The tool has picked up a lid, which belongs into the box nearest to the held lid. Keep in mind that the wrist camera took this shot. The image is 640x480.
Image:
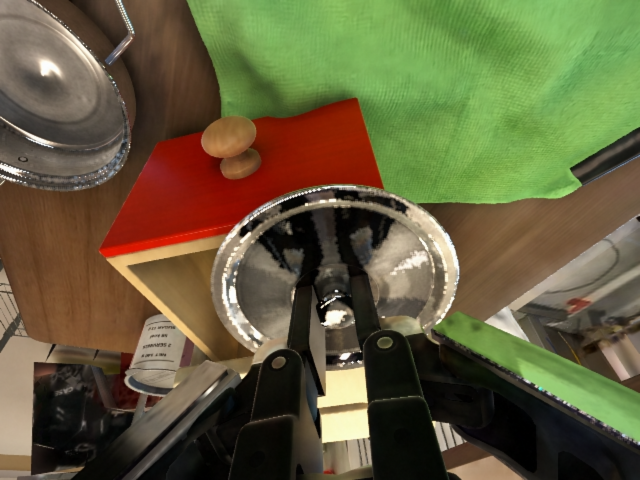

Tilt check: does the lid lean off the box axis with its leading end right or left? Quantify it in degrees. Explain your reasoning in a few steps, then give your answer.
Leading end at (334, 291)
10 mm back along its center line: (336, 309)
If it were straight, that would be at (336, 312)
The difference has a component of 0.2 px left
At about 2.56 px/mm, that's 0.2 / 2.56 = 0.1 mm
Its back end leans asin(0.1 / 10) = 1° that way, so its leading end points right
So: 1 deg right
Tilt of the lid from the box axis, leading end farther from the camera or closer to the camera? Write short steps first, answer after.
If it were straight, the lid would be seen about 55° from end-on
It's seen about 44° from end-on
Its back end leans 55 - 44 = 11° closer to the camera, so its leading end points farther from the camera
So: Farther
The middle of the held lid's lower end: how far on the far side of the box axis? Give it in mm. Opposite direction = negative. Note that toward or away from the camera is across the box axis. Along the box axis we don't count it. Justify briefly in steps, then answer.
Leading end at (334, 291), box at (285, 315)
Gap along the axis ≈ 11.5 mm
Pushed straight in, it lands at (332, 269)
Its miss has a component of 44.1 px closer to the camera
Scale that way ≈ 1.21 px/mm
Offset = 44.1 / 1.21 = 36.4 mm
So: -36.4
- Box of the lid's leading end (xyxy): [230, 199, 438, 356]
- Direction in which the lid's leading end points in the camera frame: [-0.04, -0.57, 0.82]
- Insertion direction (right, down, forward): [-0.05, -0.72, 0.69]
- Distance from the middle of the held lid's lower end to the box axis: 42.9 mm
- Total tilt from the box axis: 12 deg
